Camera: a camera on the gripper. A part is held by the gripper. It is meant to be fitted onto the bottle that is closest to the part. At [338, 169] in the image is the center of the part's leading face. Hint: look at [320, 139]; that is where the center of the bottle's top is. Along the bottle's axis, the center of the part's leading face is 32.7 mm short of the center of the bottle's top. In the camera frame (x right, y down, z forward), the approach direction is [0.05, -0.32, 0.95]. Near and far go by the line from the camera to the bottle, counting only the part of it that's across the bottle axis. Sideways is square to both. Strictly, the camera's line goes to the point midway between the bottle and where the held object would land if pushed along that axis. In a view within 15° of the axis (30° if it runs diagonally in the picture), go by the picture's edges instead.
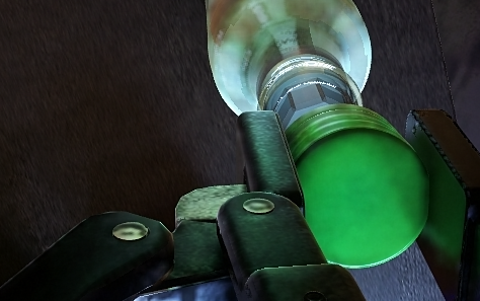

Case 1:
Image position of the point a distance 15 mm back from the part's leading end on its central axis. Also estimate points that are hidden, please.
[354, 195]
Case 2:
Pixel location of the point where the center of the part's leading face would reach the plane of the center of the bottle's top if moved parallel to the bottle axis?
[315, 110]
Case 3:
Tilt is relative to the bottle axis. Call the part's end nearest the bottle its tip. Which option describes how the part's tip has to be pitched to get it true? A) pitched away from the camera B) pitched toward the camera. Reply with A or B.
B
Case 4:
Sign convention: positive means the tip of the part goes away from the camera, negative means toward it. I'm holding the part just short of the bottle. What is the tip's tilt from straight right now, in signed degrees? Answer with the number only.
5
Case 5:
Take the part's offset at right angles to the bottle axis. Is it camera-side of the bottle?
Yes.
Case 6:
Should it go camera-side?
No.
